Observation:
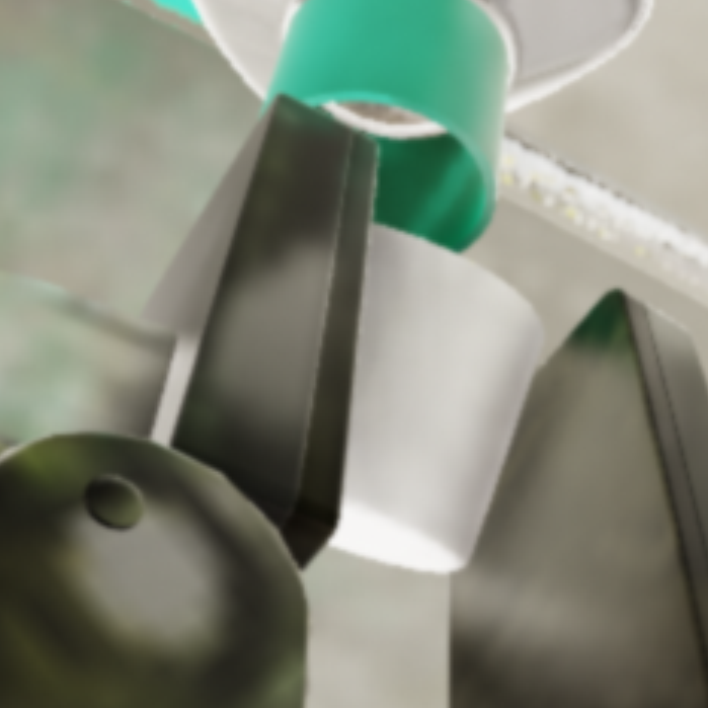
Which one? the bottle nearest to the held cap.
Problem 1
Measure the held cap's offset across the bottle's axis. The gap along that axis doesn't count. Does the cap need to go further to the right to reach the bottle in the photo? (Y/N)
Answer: N
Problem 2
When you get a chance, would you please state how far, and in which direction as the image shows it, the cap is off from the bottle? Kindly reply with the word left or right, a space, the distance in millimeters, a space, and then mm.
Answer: right 3 mm
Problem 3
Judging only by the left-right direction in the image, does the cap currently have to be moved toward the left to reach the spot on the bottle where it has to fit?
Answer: Yes
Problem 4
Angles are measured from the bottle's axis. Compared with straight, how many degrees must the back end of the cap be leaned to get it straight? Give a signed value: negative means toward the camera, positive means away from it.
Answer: -19°
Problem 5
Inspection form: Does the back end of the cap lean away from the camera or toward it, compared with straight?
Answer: The back end leans 19° away from the camera.
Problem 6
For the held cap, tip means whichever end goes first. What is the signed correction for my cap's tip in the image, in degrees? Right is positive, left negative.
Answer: -9°
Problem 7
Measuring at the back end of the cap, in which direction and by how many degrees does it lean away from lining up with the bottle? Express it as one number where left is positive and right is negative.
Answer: +9°
